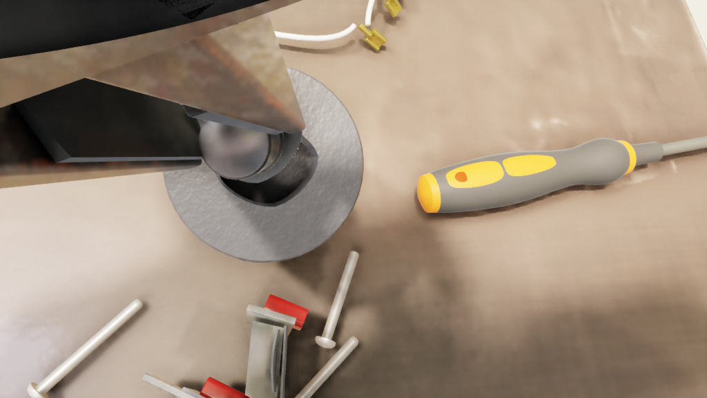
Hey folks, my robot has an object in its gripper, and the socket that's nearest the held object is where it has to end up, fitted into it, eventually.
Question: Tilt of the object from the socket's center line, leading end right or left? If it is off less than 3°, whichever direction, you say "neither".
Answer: Right
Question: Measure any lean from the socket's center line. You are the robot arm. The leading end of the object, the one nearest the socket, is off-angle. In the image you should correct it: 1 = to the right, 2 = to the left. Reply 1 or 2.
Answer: 2
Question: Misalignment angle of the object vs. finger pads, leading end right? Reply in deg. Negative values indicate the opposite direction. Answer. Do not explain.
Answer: 2.2
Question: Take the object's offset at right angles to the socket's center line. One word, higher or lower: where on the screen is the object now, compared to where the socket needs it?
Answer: higher
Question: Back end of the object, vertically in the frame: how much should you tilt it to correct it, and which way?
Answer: 7.7°, up
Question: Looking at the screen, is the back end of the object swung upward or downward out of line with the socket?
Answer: downward
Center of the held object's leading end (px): [250, 139]
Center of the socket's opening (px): [267, 164]
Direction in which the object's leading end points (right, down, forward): [0.04, -0.19, 0.98]
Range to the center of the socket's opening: 12.5 cm
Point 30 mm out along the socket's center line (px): [273, 161]
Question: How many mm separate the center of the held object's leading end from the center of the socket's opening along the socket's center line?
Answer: Can't tell exactly when looking along the axis: about 0 to 12 mm. A look from the side would help.
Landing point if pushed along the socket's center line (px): [250, 141]
